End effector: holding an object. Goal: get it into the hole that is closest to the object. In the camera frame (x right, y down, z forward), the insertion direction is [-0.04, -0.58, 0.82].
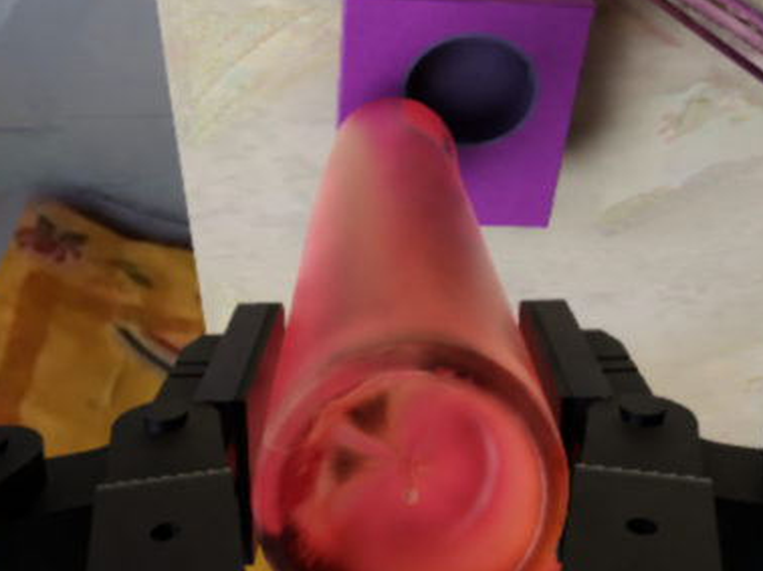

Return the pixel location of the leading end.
(393, 157)

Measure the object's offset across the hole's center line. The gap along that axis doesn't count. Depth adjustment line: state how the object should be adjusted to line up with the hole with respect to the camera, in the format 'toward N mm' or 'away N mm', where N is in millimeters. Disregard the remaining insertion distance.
toward 14.0 mm

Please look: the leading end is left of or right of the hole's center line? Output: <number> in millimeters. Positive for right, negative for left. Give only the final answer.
-25.0

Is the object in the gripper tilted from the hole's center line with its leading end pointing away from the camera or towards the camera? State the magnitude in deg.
25° away

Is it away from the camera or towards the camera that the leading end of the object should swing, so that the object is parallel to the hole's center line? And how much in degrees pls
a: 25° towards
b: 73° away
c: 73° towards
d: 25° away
a

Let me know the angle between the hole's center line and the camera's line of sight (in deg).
33

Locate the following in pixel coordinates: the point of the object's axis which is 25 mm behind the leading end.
(395, 175)

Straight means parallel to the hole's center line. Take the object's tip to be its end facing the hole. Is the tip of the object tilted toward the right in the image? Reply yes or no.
no

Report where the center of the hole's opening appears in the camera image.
(469, 92)

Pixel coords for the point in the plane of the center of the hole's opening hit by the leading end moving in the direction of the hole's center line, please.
(392, 140)

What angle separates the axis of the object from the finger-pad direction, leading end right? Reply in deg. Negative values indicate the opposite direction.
-1

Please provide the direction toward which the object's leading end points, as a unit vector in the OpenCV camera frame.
[-0.02, -0.18, 0.98]
